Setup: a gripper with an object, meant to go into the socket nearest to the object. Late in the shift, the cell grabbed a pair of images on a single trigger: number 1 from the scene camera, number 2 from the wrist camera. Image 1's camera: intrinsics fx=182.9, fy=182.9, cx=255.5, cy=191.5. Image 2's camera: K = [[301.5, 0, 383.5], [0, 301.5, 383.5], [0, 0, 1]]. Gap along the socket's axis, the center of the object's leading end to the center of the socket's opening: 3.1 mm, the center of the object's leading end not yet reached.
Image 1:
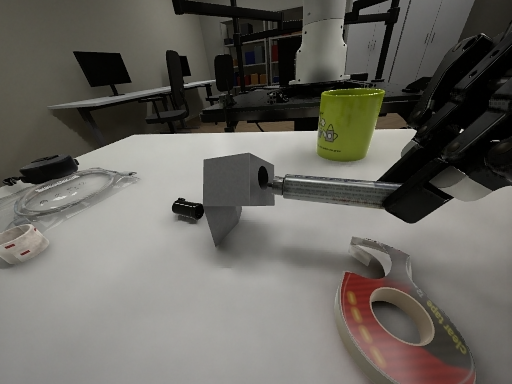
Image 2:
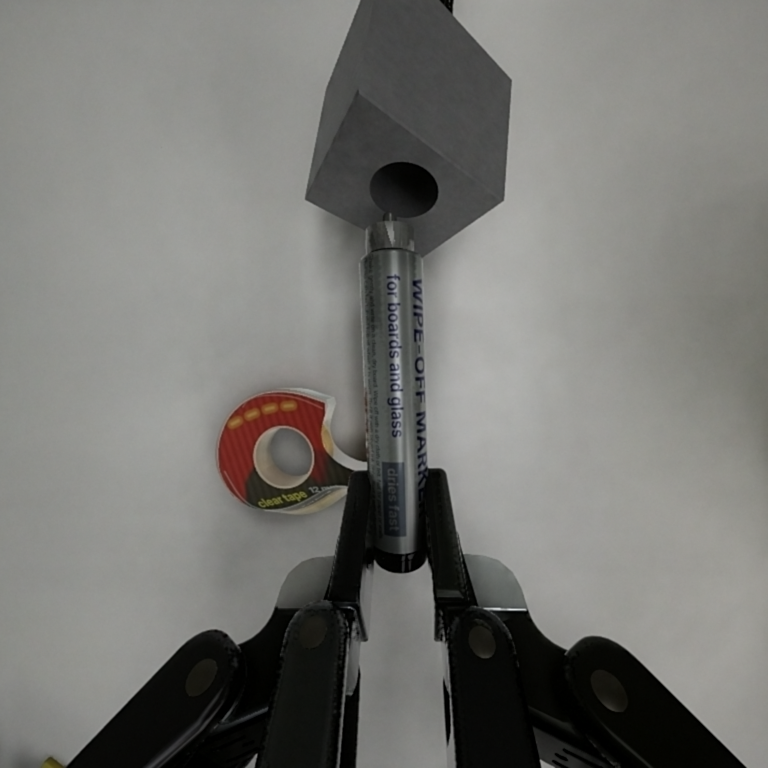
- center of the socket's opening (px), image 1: (263, 178)
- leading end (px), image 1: (266, 184)
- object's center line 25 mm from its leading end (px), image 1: (299, 187)
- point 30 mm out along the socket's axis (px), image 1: (301, 175)
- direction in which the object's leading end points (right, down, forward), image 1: [-0.97, -0.10, 0.22]
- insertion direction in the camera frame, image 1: [-0.89, 0.03, 0.46]
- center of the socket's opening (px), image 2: (403, 193)
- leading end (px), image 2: (389, 211)
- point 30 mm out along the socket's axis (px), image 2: (390, 292)
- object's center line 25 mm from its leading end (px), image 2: (392, 298)
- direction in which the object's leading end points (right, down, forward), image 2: [-0.04, -1.00, -0.07]
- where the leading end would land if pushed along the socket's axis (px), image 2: (390, 201)
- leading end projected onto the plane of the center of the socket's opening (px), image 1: (262, 184)
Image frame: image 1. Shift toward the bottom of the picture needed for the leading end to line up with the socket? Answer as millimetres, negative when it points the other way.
-4.8
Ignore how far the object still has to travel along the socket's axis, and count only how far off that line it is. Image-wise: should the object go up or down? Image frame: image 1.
Up
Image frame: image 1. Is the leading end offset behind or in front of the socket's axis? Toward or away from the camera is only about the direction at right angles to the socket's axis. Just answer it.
in front
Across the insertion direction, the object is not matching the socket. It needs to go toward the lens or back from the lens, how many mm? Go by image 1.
Back from the lens, 1.7 mm.
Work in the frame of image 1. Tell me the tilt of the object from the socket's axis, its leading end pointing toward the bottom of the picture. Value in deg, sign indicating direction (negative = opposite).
-9
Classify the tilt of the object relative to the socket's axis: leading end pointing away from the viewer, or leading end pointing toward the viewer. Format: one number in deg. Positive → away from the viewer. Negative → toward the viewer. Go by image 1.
-14
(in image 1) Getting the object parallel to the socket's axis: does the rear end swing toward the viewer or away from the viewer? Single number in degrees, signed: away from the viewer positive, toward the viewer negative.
-14
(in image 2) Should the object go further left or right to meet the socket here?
right
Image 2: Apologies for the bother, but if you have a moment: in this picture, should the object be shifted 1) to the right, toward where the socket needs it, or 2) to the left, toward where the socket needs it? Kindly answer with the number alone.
1
